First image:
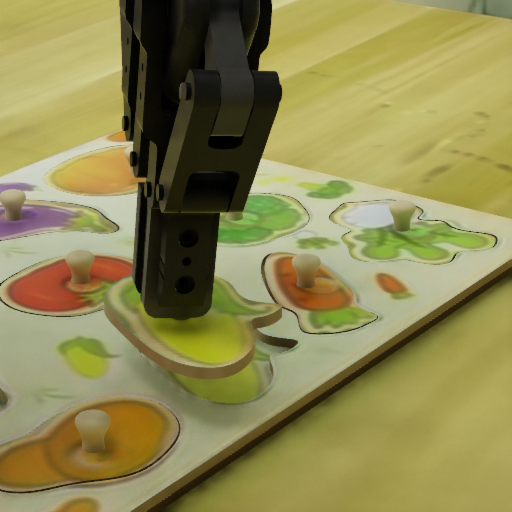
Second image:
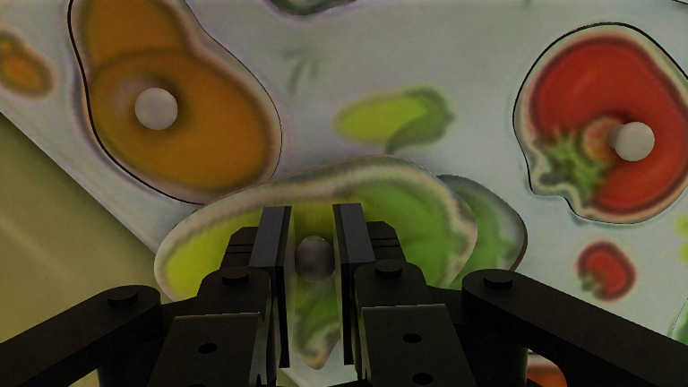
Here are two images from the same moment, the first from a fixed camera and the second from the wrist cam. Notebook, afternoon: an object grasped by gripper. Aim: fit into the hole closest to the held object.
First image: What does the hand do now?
Move the object 7 mm to the right and 23 mm away from the viewer. Then guide it straight in.
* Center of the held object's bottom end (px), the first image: [188, 323]
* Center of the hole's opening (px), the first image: [207, 346]
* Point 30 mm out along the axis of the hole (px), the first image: [207, 267]
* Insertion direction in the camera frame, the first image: [-0.01, 0.92, 0.39]
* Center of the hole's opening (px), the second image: [393, 262]
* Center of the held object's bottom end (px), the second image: [321, 253]
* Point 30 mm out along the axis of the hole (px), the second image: [409, 303]
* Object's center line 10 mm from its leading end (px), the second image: [323, 265]
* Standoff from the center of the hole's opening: 20 mm
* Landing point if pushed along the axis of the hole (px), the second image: [319, 230]
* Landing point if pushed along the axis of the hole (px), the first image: [188, 376]
